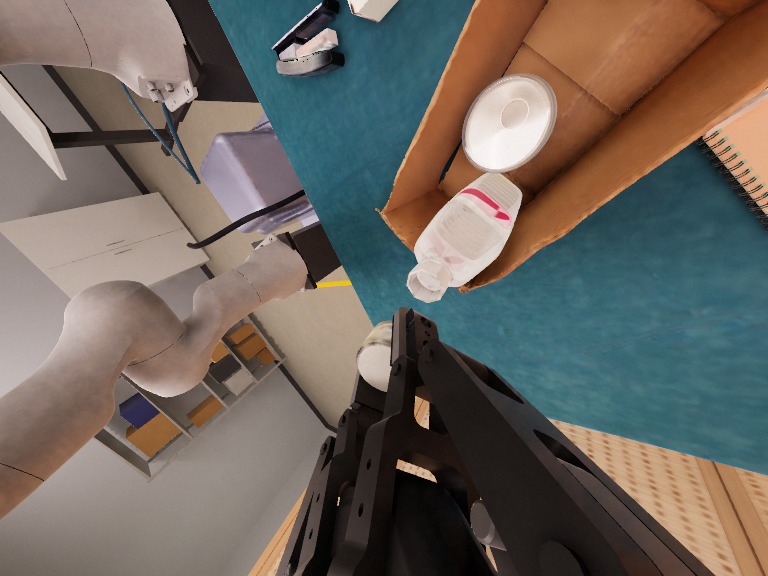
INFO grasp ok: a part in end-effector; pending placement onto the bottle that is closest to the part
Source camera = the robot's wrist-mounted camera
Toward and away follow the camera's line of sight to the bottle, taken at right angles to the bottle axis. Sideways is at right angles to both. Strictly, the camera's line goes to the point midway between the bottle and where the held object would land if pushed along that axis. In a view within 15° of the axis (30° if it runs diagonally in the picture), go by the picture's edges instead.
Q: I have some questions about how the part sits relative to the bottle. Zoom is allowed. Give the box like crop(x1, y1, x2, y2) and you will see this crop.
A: crop(330, 260, 480, 410)
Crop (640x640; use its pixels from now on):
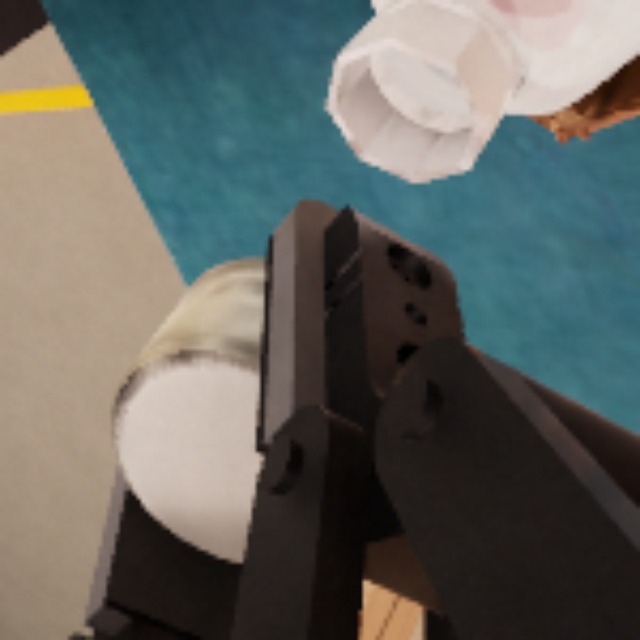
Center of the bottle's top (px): x=401, y=113
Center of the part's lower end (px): x=280, y=363
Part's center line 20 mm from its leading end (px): x=228, y=457
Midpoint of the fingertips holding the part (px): x=274, y=361
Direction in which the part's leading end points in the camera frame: [0.35, -0.34, 0.87]
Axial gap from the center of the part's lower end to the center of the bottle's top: 39.2 mm
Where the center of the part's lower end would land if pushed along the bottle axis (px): x=395, y=197
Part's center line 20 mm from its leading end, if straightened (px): x=201, y=476
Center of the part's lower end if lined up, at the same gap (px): x=277, y=274
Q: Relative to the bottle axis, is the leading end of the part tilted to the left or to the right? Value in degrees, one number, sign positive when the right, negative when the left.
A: -3
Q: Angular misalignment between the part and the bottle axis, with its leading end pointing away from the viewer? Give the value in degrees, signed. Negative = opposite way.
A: 18
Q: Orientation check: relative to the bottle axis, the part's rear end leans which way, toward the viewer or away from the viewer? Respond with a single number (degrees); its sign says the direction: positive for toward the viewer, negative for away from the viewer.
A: 18
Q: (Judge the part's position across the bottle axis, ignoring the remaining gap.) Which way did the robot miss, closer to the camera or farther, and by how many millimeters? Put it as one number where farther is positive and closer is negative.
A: +15.5 mm
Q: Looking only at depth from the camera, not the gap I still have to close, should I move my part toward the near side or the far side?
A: Toward the near side.
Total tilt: 18 deg
